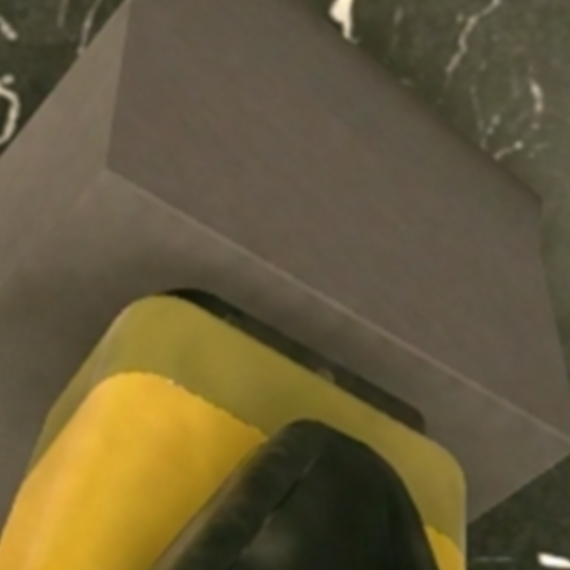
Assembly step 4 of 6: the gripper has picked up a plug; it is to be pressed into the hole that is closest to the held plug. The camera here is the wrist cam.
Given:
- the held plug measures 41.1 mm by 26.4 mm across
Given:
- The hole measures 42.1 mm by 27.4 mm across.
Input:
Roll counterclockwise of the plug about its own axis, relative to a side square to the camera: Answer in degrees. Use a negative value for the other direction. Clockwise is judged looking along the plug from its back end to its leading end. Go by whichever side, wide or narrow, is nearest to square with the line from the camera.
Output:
-24
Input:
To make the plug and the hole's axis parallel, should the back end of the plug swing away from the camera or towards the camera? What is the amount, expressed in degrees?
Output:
7° away
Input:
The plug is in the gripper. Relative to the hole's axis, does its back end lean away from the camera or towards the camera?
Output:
towards
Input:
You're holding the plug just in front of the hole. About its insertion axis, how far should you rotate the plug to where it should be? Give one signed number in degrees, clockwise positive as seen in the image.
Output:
+6°
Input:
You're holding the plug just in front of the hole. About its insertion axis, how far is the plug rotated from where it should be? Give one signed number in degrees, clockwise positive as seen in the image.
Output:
-6°
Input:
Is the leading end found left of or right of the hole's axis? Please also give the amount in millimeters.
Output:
3 mm right
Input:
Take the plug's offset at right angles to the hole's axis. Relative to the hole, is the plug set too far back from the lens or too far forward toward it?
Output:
Too far forward toward the lens, 15 mm.
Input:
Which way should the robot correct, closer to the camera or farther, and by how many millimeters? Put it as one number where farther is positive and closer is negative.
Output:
+15 mm
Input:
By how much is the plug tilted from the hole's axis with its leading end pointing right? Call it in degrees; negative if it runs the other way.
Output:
7
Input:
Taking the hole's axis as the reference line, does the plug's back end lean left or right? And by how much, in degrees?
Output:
7° left
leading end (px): (271, 352)
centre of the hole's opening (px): (248, 412)
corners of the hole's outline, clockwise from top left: (175, 273), (446, 425), (309, 528), (51, 398)
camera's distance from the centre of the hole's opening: 17.3 cm
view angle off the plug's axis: 38°
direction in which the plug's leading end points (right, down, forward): [0.18, -0.55, 0.81]
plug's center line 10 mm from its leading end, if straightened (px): (271, 416)
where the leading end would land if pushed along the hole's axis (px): (271, 326)
